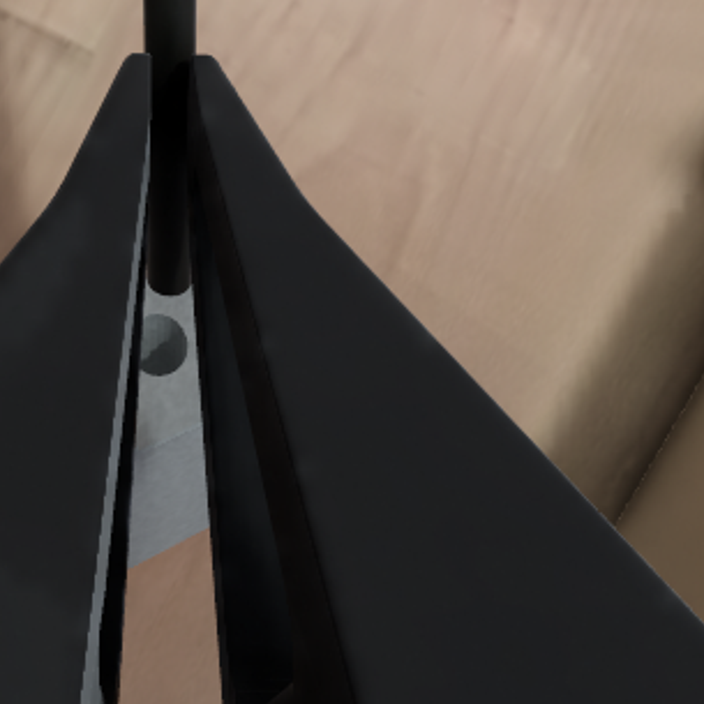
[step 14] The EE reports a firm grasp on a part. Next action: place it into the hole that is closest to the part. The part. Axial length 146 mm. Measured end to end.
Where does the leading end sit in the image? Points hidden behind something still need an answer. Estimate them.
(169, 281)
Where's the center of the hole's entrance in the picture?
(157, 343)
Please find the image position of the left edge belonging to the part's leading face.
(145, 280)
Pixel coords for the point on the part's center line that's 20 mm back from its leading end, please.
(170, 176)
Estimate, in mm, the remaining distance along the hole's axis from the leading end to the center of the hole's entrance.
27.1 mm
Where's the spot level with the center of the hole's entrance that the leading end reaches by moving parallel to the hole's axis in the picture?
(167, 370)
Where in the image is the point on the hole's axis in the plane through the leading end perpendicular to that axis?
(158, 254)
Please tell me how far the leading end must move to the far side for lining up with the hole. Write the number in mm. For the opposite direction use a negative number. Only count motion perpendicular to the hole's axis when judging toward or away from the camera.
4.8
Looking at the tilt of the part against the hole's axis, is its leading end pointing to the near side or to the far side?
near side
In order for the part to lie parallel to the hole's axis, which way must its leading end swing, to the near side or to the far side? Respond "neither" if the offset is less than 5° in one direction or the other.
far side
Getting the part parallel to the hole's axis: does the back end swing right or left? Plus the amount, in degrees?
1° right
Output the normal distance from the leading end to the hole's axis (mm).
5.2
